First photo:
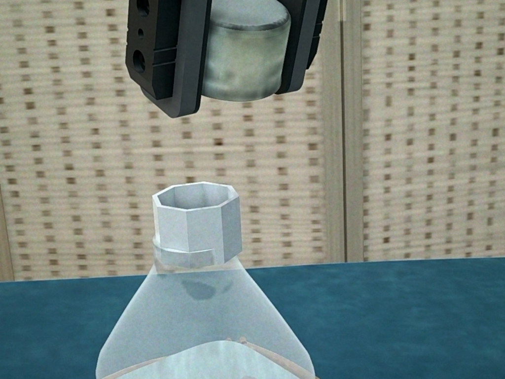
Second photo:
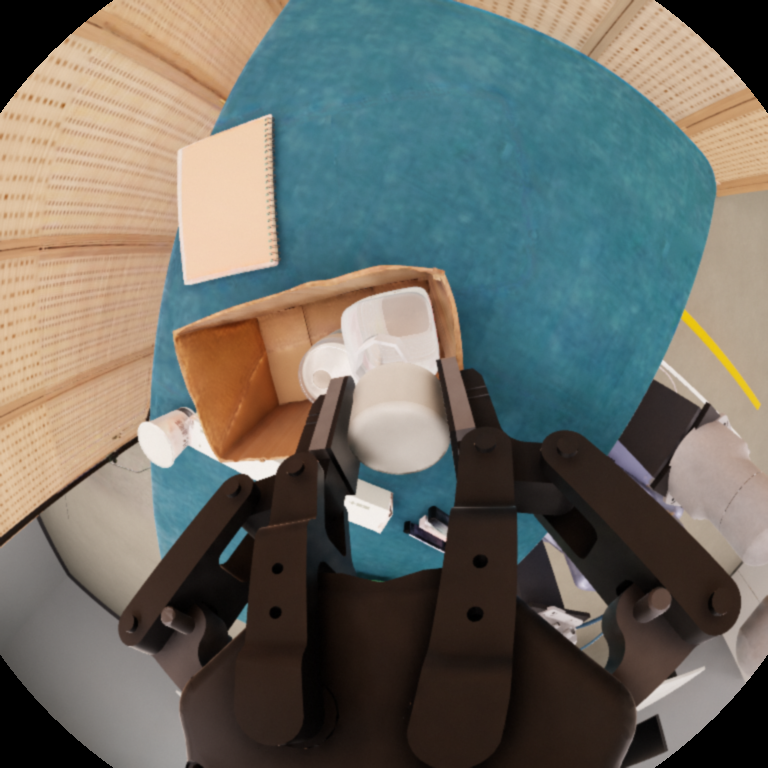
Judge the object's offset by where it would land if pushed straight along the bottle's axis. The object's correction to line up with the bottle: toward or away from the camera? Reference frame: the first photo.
Toward
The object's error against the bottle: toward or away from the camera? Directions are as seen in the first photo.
Away
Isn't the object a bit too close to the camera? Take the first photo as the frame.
No
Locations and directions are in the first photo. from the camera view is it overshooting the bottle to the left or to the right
to the right
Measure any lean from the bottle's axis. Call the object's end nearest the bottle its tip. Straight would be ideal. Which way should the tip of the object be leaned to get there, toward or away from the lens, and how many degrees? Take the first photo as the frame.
Toward the lens, 15.4°
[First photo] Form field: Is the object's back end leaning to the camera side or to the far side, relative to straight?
The back end leans 15.4° to the camera side.
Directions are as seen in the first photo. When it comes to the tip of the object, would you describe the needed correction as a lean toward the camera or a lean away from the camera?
Toward
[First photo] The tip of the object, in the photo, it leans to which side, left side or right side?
left
